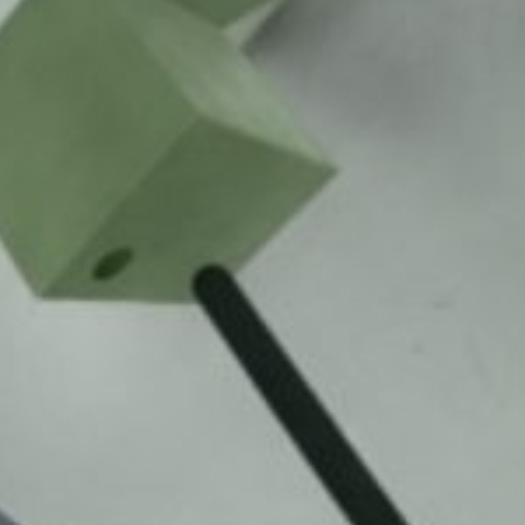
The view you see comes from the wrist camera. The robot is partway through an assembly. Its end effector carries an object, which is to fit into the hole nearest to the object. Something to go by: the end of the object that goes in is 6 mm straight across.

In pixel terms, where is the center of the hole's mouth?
[113, 264]
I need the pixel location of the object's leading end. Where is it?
[201, 269]
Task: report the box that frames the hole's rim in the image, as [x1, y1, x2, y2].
[92, 247, 133, 280]
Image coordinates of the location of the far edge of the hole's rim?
[119, 272]
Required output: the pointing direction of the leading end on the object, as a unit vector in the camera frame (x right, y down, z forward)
[-0.58, -0.79, 0.23]
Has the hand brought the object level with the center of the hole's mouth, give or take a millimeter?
No
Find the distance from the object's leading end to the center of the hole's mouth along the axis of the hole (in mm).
9.2 mm
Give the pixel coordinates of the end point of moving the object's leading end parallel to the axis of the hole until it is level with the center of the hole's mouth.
[166, 221]
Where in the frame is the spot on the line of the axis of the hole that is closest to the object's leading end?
[146, 313]
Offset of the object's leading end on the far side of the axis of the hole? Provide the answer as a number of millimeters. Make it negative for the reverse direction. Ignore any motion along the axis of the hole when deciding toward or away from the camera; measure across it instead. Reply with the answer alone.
-1.2
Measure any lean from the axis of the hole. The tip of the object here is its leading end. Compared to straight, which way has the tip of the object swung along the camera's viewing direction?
Away from the camera
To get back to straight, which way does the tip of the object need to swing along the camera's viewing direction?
Toward the camera
